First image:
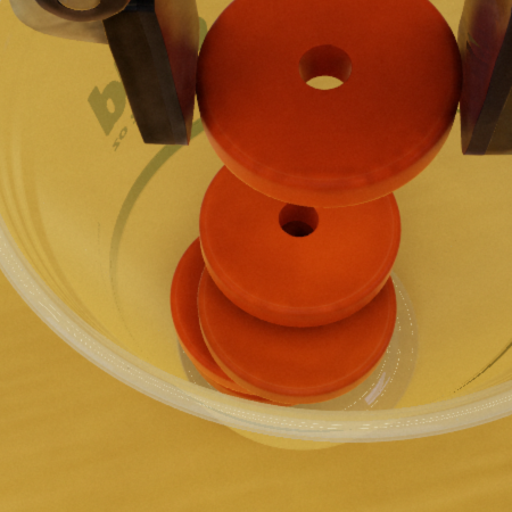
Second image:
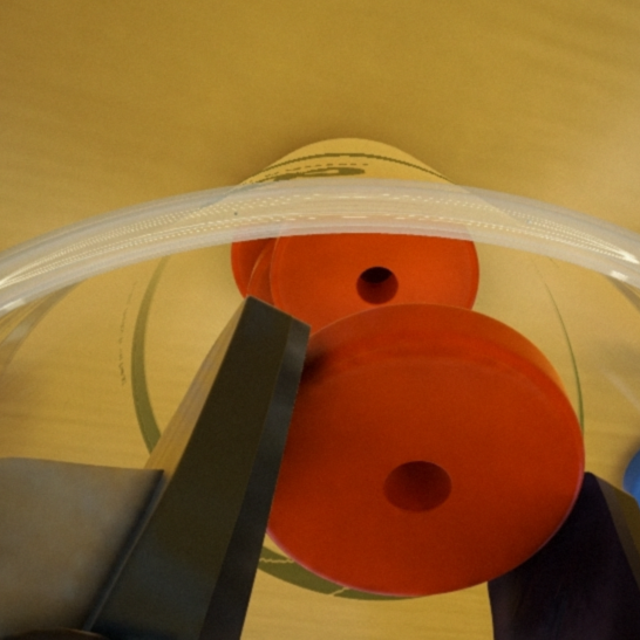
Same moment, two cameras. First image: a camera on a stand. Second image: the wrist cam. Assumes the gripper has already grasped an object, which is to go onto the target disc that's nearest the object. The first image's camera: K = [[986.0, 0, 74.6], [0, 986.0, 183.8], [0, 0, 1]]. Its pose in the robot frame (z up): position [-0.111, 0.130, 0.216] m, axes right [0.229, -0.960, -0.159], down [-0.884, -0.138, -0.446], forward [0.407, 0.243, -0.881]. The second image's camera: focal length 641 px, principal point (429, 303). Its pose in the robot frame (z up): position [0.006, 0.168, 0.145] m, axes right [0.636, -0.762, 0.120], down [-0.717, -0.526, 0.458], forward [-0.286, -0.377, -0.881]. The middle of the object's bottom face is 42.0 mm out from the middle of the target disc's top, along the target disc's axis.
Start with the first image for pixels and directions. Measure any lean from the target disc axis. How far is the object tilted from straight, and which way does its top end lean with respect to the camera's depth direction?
2 degrees, top end toward the camera

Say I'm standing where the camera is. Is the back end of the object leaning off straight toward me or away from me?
Toward

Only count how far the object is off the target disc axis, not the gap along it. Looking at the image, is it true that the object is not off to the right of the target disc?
No

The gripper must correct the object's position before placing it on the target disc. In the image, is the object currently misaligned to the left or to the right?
To the right

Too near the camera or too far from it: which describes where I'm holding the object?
Too far from it.

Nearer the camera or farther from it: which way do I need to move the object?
Nearer the camera.
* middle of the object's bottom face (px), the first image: (324, 97)
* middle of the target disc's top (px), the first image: (298, 218)
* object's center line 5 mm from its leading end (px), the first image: (324, 81)
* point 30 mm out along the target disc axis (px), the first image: (306, 142)
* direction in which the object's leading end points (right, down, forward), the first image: [0.21, 0.41, 0.89]
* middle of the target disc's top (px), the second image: (377, 286)
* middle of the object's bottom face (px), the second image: (414, 434)
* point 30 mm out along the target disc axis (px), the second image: (388, 380)
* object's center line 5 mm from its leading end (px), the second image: (416, 461)
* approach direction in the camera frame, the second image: [-0.12, -0.46, 0.88]
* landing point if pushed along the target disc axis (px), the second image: (391, 285)
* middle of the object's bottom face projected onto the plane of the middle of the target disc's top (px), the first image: (310, 212)
